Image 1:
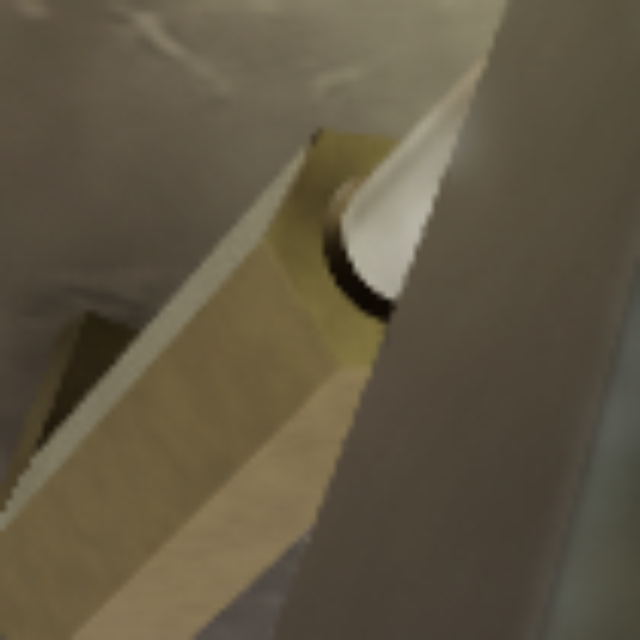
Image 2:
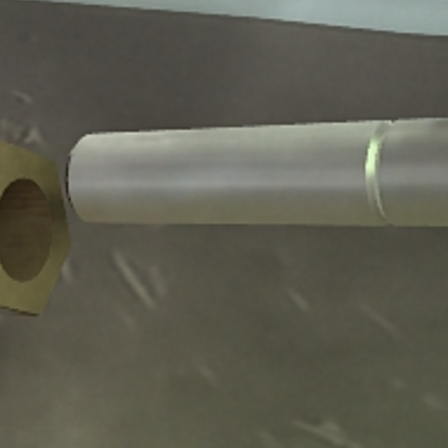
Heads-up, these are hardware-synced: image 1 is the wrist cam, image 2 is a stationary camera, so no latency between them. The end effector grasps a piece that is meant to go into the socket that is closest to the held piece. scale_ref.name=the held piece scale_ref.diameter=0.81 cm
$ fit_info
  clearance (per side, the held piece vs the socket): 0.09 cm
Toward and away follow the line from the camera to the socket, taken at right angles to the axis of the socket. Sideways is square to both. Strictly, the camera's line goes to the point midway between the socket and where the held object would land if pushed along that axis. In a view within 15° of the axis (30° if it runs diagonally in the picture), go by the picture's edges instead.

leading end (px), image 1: x=397, y=245
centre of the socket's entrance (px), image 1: x=394, y=249
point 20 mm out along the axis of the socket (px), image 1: x=551, y=86
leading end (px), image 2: x=84, y=178
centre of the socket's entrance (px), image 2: x=23, y=230
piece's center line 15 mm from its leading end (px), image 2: x=253, y=175
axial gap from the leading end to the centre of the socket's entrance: 6.4 mm
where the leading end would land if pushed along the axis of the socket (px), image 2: x=22, y=181
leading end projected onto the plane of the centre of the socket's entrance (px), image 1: x=350, y=294
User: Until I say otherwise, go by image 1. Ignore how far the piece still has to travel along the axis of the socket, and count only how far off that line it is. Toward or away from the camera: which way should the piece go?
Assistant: Away from the camera
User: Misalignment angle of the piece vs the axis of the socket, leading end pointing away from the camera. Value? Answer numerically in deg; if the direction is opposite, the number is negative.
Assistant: -1.3
